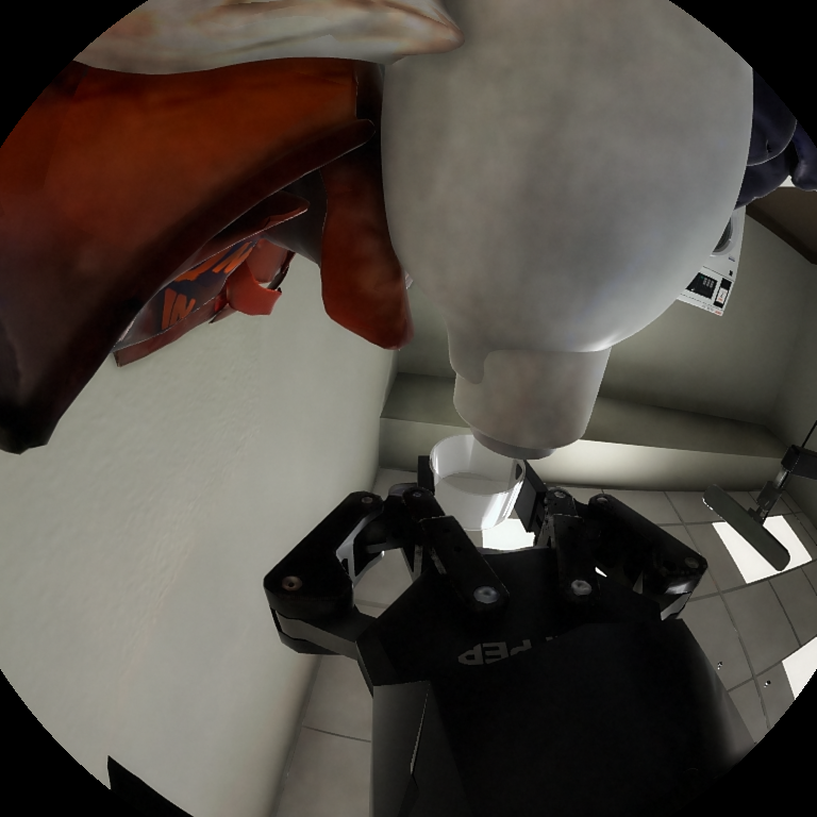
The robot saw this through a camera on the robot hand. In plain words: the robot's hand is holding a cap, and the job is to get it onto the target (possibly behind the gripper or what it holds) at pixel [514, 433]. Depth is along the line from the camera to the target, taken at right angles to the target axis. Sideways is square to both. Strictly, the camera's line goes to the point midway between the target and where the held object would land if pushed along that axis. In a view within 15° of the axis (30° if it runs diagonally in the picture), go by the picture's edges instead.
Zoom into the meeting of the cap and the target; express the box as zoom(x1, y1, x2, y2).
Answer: zoom(380, 330, 640, 590)
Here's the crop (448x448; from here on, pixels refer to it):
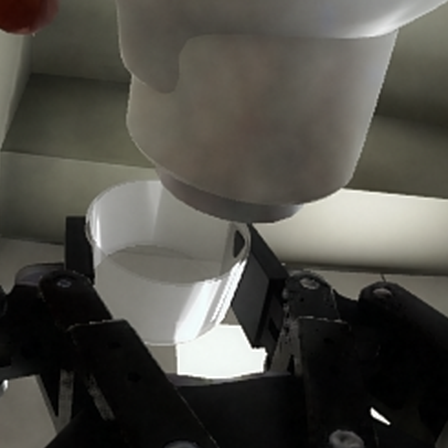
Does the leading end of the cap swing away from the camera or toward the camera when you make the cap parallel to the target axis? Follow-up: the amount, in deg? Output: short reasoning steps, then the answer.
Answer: Leading end at (169, 225)
20 mm back along its center line: (158, 277)
If it were straight, that would be at (156, 279)
The difference has a component of 2.2 px away from the camera
At about 2.23 px/mm, that's 2.2 / 2.23 = 1.0 mm
Its tail end leans asin(1.0 / 20) = 3° that way, so its leading end points toward the camera
So: 3° away
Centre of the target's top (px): (232, 177)
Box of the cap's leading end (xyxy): [86, 177, 250, 285]
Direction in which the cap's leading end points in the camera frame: [0.03, -0.86, -0.51]
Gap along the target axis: 18.3 mm
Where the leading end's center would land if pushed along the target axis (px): (181, 168)
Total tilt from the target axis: 3°
